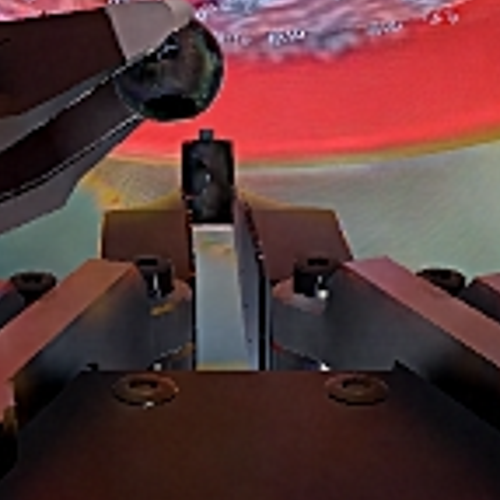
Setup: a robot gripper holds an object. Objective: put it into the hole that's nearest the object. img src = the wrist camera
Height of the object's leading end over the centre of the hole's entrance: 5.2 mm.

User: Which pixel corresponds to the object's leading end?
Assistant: [206, 129]
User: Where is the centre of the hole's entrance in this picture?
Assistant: [169, 107]
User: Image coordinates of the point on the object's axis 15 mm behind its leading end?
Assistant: [208, 225]
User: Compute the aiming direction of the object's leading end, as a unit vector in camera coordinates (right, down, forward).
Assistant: [-0.01, -0.99, 0.16]
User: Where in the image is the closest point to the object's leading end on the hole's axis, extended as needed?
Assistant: [170, 136]
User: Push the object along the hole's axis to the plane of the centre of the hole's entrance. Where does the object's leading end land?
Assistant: [205, 99]
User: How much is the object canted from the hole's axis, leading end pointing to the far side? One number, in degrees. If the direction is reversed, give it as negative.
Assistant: -16.3
